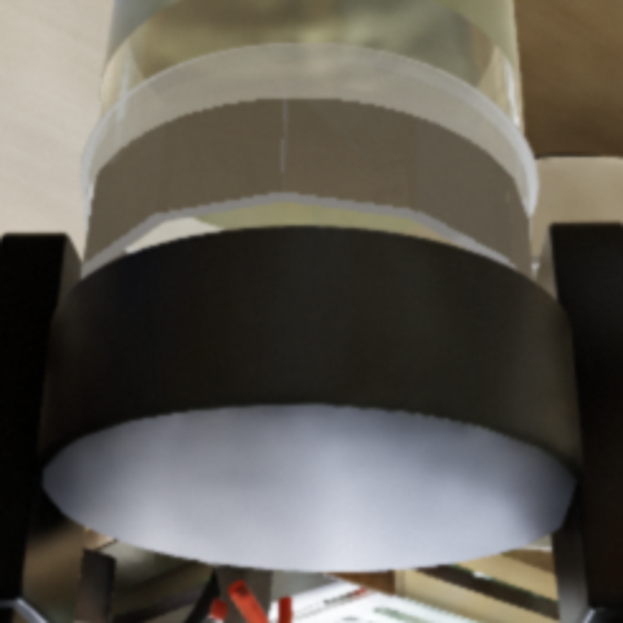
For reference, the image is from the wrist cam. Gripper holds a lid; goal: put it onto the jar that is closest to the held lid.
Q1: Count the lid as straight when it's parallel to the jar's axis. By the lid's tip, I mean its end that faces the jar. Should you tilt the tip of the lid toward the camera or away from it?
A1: away

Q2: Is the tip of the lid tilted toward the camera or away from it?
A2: toward

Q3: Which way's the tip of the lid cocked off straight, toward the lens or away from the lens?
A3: Toward

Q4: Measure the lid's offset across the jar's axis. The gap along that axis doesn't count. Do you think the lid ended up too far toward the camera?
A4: No

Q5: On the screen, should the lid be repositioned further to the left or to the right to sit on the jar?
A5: It should be repositioned further to the left.
